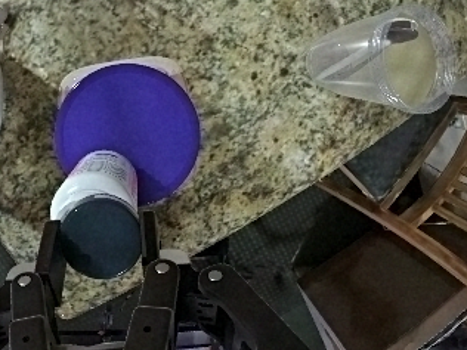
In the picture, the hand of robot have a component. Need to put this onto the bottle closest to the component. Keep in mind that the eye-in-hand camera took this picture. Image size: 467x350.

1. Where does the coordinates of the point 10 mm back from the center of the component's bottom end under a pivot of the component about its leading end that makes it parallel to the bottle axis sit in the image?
(101, 240)

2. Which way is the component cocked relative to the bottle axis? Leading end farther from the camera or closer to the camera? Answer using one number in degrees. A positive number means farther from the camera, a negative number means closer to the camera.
3

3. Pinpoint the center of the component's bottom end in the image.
(102, 232)

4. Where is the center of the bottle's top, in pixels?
(87, 232)

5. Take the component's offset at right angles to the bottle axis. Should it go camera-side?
No.

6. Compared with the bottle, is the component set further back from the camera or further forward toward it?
Further forward

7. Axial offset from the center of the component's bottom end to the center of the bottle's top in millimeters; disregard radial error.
10.1 mm

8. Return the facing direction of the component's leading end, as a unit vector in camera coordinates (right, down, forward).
[-0.02, -0.20, 0.98]

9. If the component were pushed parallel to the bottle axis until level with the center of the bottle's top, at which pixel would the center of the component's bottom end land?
(104, 224)

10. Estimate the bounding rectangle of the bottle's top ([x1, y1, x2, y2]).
[53, 198, 122, 263]
